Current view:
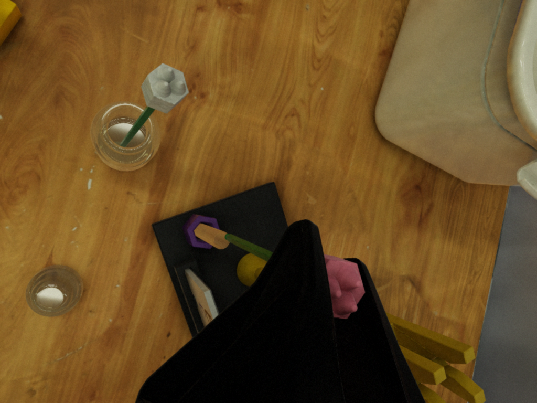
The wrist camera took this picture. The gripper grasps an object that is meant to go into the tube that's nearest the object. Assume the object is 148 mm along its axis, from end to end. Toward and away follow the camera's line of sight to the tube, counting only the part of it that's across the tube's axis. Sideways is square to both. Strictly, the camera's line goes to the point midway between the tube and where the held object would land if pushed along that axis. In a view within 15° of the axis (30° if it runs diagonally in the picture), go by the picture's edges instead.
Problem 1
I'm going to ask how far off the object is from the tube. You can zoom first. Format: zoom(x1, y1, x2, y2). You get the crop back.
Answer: zoom(180, 170, 280, 270)
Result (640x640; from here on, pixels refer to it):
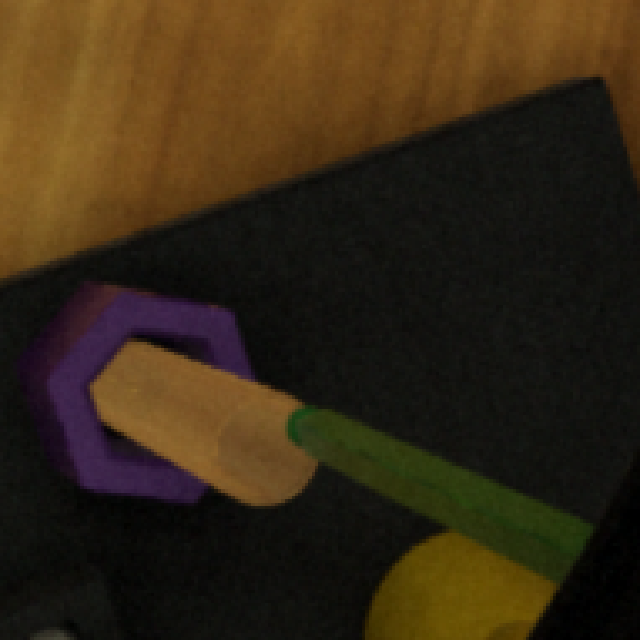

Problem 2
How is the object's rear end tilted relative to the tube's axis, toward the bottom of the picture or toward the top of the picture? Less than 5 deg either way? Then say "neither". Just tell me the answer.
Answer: neither

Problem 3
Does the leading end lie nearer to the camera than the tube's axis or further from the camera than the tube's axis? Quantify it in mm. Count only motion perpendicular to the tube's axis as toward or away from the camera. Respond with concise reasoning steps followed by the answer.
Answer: Leading end at [301, 424], tube at [265, 448]
Gap along the axis ≈ 3.6 mm
Pushed straight in, it lands at [292, 420]
Its miss has a component of 14.1 px further from the camera
Scale that way ≈ 8.78 px/mm
Offset = 14.1 / 8.78 = 1.6 mm
Answer: Further, 1.6 mm

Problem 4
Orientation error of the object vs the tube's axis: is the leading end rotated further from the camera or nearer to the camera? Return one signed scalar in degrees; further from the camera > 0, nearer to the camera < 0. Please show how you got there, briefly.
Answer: If it were straight, the object would be seen about 17° from end-on
It's seen about 17° from end-on
Its rear end leans 17 - 17 = 0°
Answer: 0
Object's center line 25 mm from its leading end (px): [369, 456]
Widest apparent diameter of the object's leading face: 40 px
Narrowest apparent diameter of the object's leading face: 38 px
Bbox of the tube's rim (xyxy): [217, 399, 312, 496]
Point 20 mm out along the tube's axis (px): [317, 472]
